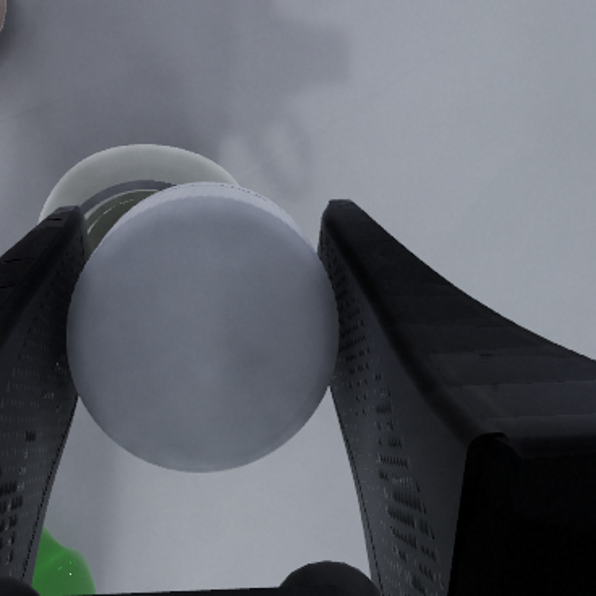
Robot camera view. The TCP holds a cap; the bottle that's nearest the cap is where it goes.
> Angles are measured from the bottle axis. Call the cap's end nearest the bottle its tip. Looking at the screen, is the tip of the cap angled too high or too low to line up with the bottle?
Too high
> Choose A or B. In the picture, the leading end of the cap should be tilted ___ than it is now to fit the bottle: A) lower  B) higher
A
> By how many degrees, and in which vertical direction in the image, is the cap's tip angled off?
7.0° up
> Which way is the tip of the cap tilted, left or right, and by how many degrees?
Right, 4.7 degrees
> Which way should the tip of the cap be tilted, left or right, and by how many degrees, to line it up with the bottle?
Left, 4.7 degrees
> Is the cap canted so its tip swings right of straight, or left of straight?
Right
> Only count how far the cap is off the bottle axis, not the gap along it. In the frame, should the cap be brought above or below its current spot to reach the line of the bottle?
Above
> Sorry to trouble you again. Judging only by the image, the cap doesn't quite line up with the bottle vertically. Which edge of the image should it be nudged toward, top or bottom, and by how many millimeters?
Top, 3.3 mm
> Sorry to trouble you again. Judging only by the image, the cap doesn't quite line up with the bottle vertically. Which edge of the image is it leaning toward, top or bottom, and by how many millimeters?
Bottom, 3.3 mm
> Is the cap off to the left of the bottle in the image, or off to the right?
It's off to the right.
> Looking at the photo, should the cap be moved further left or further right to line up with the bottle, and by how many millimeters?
Further left, 10.2 mm
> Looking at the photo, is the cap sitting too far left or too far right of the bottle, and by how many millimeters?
Too far right, 10.2 mm
